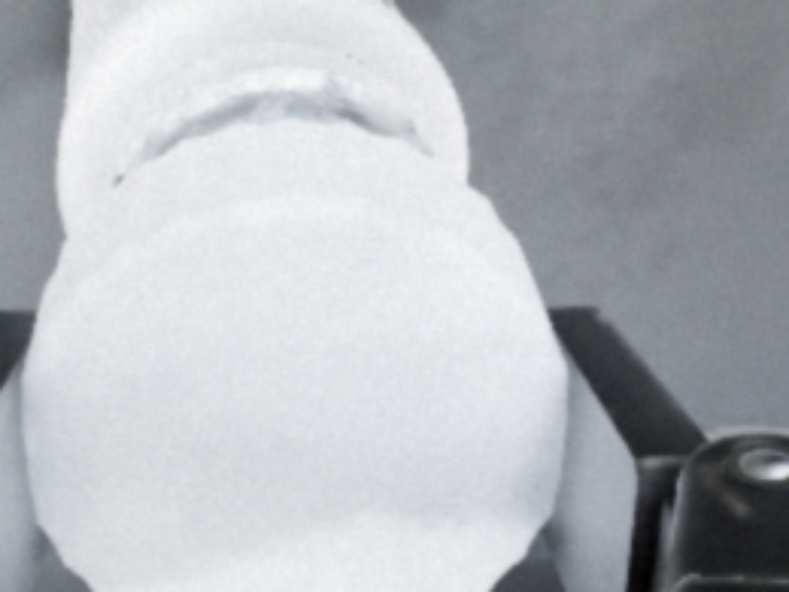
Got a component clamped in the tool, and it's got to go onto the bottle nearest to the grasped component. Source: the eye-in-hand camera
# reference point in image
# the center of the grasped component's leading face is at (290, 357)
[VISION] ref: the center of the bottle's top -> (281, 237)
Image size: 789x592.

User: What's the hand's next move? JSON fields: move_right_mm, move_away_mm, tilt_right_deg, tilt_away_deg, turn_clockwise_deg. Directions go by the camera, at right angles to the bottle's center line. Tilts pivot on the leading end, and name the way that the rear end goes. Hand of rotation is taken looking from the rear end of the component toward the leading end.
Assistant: {"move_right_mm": 2.2, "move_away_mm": -1.4, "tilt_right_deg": 5, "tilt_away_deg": 7, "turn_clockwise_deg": 0}

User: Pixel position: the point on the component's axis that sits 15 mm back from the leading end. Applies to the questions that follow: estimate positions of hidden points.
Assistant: (295, 436)

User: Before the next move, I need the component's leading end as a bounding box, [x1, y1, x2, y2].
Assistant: [40, 118, 539, 556]

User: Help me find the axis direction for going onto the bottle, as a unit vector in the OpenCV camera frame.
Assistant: [-0.11, -0.34, 0.93]

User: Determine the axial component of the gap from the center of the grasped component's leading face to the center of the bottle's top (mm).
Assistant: 21.9 mm

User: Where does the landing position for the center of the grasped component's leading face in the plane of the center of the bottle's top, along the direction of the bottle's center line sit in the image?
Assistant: (265, 251)

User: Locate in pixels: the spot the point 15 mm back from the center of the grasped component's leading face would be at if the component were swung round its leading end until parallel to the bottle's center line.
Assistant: (312, 448)

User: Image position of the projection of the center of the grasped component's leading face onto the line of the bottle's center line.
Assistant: (308, 341)

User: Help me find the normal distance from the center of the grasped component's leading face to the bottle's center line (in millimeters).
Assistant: 2.6 mm
